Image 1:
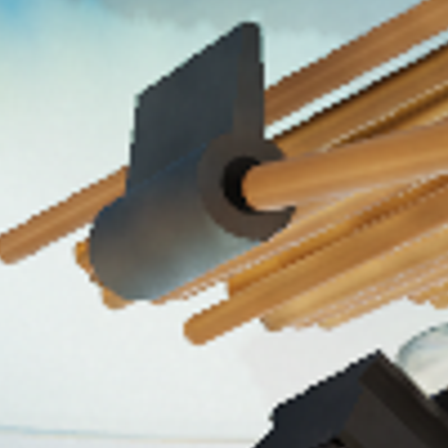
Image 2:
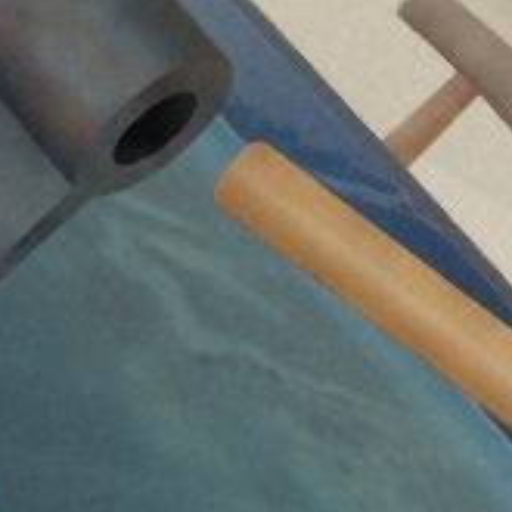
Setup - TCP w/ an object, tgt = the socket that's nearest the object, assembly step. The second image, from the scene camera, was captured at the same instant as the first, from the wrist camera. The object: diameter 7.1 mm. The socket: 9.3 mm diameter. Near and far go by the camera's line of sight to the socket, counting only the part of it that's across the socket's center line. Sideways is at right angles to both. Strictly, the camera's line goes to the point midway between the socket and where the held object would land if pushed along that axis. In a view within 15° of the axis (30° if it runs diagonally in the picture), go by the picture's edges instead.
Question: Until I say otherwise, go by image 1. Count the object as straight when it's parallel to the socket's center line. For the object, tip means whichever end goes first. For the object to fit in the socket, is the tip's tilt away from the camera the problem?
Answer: Yes
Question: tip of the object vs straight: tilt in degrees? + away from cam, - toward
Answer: +11°
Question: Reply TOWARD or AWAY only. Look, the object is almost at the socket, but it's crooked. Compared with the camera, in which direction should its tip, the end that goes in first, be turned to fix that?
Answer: TOWARD
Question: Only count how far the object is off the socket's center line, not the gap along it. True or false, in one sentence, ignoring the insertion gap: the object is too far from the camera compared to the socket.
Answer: False, it is not too far from the camera.
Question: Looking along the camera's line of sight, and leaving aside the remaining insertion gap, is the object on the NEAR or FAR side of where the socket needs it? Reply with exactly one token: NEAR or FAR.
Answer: NEAR
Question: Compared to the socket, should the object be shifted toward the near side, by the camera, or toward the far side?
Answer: Toward the far side, 3 mm.
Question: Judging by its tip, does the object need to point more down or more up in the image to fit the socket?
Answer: down
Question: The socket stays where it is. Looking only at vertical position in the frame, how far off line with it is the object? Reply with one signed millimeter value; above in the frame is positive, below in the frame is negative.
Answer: -2 mm
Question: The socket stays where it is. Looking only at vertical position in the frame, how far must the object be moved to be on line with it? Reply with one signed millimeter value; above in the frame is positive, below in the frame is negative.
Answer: +2 mm
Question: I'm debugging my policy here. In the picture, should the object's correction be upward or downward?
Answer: Upward
